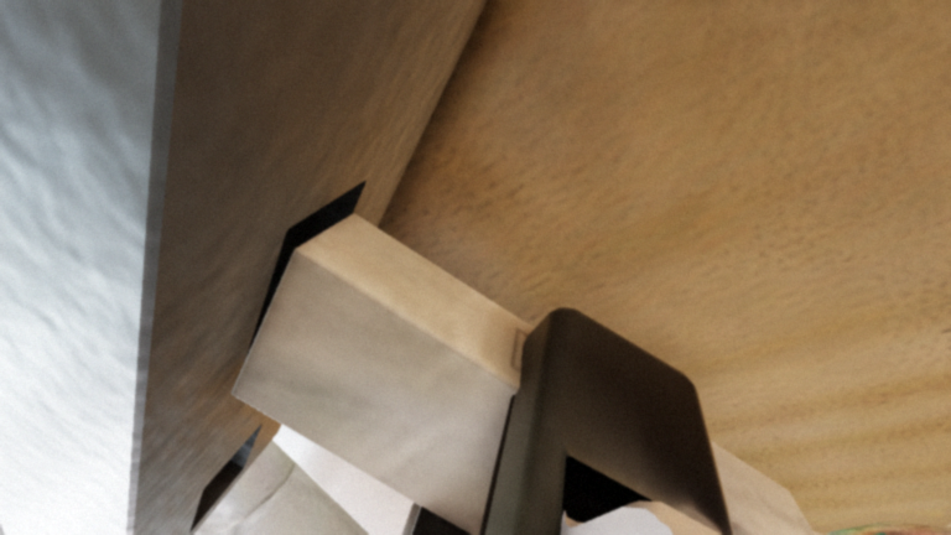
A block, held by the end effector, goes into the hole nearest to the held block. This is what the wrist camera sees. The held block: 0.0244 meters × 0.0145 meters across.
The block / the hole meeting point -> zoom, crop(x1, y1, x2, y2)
crop(140, 115, 560, 535)
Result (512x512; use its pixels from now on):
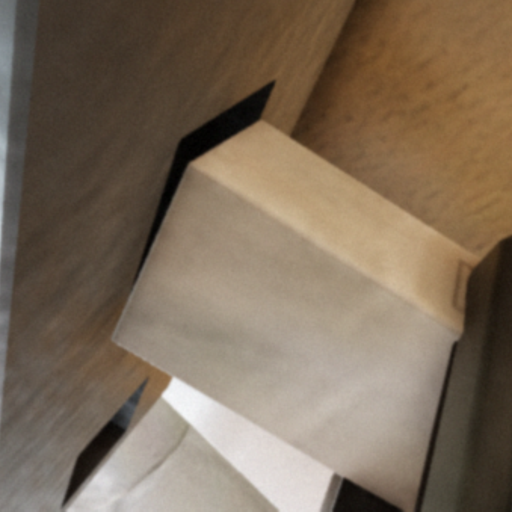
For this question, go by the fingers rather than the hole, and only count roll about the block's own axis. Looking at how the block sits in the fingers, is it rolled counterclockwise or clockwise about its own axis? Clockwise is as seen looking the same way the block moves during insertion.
clockwise
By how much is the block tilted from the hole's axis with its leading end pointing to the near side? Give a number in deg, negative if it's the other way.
1
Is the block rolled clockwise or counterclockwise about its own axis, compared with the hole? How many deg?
9° clockwise
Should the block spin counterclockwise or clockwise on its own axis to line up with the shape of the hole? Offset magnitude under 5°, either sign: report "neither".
counterclockwise
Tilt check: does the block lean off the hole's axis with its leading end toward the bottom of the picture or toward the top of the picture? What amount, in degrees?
1° down
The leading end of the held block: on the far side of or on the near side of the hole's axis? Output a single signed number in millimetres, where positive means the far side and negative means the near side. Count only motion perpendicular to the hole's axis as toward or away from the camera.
-2.2
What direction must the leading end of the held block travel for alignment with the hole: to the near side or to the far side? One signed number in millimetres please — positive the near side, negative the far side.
-2.2
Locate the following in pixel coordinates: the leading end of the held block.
[186, 226]
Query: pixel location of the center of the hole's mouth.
[200, 194]
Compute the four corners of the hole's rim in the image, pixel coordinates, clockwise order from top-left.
[179, 139], [277, 77], [213, 228], [124, 310]
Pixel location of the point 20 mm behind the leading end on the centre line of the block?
[344, 323]
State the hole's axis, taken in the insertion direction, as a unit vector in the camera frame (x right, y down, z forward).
[-0.83, -0.55, -0.05]
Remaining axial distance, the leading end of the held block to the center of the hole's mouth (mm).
1.5 mm
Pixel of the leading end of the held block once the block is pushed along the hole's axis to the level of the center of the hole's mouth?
[175, 218]
